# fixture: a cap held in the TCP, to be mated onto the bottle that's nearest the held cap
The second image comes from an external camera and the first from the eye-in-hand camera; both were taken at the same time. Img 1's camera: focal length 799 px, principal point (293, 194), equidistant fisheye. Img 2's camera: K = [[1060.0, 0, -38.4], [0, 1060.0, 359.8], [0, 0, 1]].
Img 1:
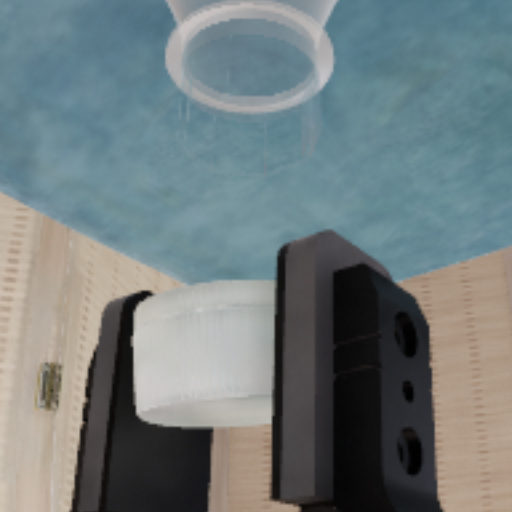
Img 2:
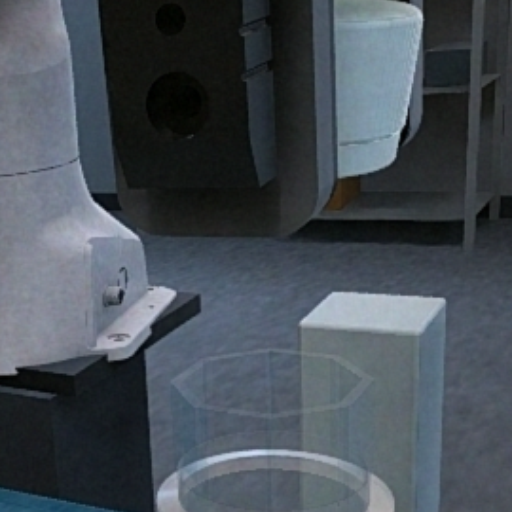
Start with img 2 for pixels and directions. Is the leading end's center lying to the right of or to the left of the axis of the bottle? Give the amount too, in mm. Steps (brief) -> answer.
Leading end at (260, 146), bottle at (269, 380)
Gap along the axis ≈ 31.1 mm
Pushed straight on, it lands at (265, 386)
Its miss has a component of 3.7 px to the left
Scale that way ≈ 7.94 px/mm
Offset = 3.7 / 7.94 = 0.5 mm
Answer: Left, 0.5 mm
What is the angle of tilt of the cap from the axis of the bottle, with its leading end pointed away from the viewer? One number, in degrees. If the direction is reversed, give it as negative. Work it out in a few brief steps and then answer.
If it were straight, the cap would be seen about 81° from end-on
It's seen about 77° from end-on
Its tail end leans 81 - 77 = 4° toward the viewer, so its leading end points away from the viewer
Answer: 4
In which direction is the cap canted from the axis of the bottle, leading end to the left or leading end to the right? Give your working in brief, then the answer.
Leading end at (260, 146)
10 mm back along its center line: (270, 61)
If it were straight, that would be at (258, 61)
The difference has a component of 12.2 px to the right
At about 8.91 px/mm, that's 12.2 / 8.91 = 1.4 mm
Its tail end leans asin(1.4 / 10) = 8° that way, so its leading end points to the left
Answer: Left
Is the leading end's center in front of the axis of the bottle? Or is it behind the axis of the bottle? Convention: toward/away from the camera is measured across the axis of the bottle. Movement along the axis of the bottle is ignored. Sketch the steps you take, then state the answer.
Img 2: leading end at (260, 146), bottle at (269, 380)
Img 1: leading end at (232, 309), bottle at (247, 138)
Let g be the gap along the axis, d the offset away from img 2's camera, and s the offset to the right in img 2
s ≈ -0.5 mm
In img 2 it looks 28.2 mm out along the axis: 0.93 g + 0.36 d = 28.2
In img 1 it looks 26.5 mm out along the axis: 0.82 g - 0.5 d + 0.28 s = 26.5
Solving: g = 31.2 mm, d = -2.2 mm
Answer: In front
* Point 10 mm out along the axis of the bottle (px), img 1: (245, 187)
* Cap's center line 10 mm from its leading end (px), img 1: (236, 372)
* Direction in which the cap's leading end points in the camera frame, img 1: [-0.08, -0.91, 0.40]
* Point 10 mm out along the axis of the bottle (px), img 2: (267, 307)
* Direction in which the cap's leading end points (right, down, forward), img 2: [0.00, 0.91, 0.42]
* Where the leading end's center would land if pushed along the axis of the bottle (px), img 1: (238, 144)
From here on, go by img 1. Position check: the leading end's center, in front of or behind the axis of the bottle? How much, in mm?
Behind, 1.8 mm
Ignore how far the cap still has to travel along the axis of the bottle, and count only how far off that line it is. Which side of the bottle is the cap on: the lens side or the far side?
the far side
